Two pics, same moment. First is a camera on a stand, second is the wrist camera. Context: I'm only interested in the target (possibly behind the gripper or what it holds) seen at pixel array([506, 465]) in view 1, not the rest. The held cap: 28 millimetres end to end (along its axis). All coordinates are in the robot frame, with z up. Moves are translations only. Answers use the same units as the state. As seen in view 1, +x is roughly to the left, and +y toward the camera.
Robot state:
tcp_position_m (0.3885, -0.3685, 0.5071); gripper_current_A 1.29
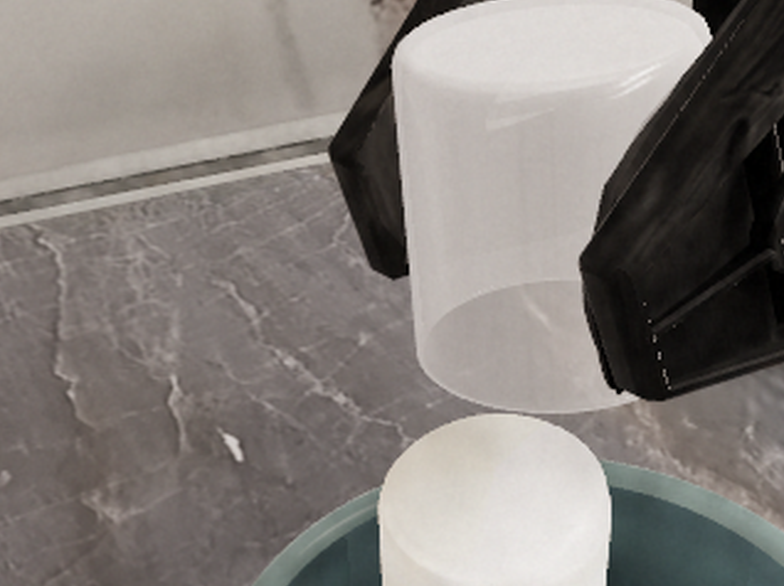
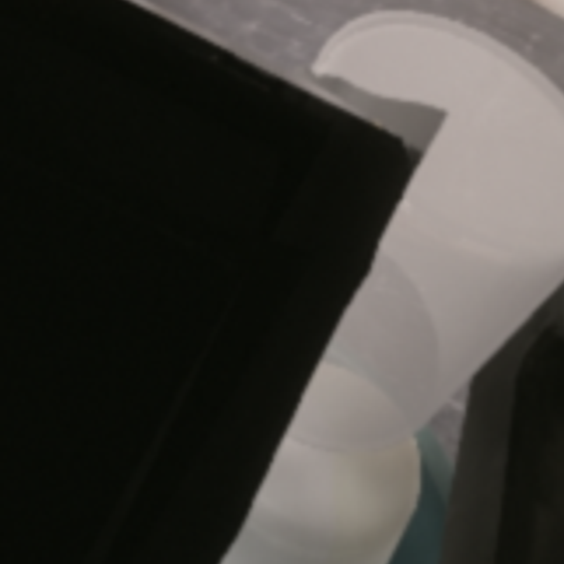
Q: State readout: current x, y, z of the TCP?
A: (0.3885, -0.3685, 0.5071)
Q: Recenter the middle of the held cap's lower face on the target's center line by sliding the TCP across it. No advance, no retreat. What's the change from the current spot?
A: (0.0045, -0.0017, 0.0000)
